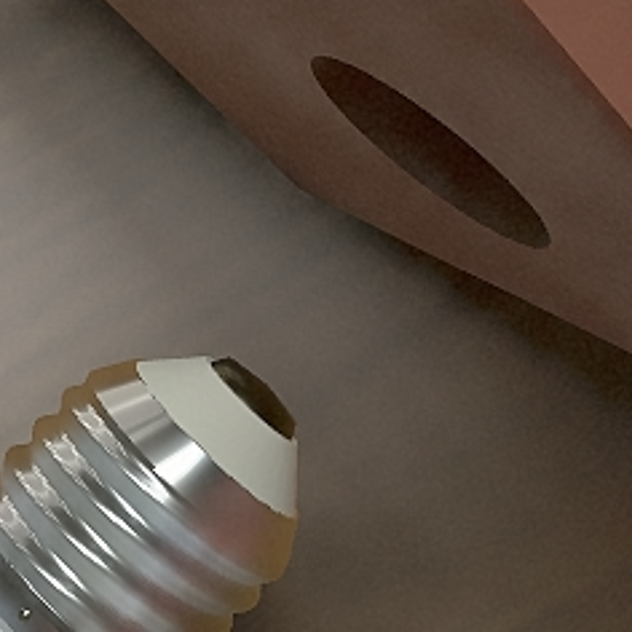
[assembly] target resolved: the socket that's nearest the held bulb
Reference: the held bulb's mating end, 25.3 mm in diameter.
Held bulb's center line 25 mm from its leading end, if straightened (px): (87, 612)
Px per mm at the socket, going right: 11.4
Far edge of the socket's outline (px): (411, 176)
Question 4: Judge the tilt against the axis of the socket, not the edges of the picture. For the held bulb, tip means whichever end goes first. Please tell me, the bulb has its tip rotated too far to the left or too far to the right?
Too far to the right.
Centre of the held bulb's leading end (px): (267, 384)
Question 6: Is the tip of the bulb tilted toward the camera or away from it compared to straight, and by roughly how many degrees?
Toward the camera, 9.9°
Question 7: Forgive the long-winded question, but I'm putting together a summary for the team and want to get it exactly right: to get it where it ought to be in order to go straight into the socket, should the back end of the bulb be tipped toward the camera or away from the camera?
Toward
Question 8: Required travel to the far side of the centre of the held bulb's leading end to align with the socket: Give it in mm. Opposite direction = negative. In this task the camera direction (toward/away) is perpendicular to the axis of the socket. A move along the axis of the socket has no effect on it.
-5
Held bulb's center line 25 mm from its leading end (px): (72, 588)
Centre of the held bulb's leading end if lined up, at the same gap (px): (256, 371)
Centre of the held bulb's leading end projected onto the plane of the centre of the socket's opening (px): (434, 172)
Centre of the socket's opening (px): (428, 153)
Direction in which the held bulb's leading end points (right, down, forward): [0.69, -0.72, -0.01]
